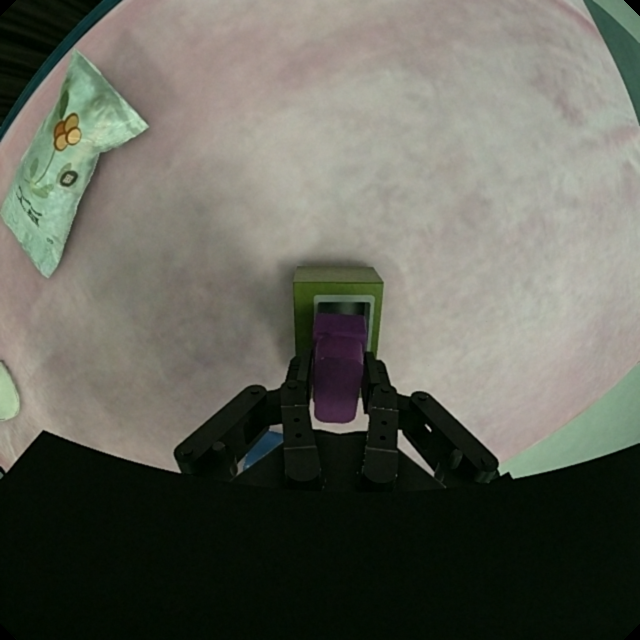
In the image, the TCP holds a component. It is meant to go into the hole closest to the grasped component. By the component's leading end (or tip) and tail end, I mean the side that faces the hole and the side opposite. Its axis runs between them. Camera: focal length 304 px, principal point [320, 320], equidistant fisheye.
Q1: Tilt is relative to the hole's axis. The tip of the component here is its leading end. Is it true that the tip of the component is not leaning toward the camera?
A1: No
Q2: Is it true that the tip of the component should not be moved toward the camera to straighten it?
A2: Yes
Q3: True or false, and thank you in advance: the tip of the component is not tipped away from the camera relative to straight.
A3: True
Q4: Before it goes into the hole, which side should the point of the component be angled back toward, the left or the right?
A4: It should be angled back toward the left.
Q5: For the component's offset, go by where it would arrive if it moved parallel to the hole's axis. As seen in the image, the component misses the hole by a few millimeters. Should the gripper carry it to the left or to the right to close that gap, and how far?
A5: To the right, 4 mm
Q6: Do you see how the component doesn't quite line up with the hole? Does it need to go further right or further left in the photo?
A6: It needs to go further right.
